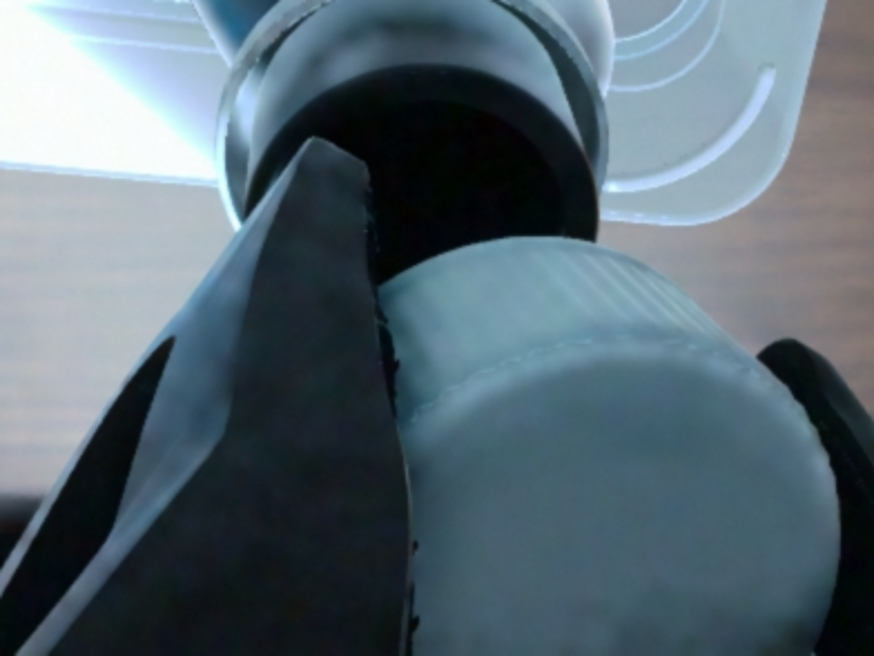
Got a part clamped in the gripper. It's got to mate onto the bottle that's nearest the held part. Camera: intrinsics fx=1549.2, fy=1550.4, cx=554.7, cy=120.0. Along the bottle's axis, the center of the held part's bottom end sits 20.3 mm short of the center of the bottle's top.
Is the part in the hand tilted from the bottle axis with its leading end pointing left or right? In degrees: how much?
left, 13°

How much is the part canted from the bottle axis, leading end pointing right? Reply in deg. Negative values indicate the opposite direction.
-13

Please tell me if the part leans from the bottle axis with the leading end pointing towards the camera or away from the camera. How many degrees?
away, 6°

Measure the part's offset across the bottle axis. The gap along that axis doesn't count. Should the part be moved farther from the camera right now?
No

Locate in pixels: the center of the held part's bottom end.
(507,480)

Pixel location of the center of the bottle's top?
(424,232)

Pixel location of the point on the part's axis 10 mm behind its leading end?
(565,568)

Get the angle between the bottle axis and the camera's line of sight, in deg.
28°

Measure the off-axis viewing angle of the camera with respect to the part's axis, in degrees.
33°

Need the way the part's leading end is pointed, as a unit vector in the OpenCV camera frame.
[-0.34, -0.25, 0.91]

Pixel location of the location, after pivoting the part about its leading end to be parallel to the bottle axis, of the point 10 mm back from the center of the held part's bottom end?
(526,595)

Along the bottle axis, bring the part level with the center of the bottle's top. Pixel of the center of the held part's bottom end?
(477,306)
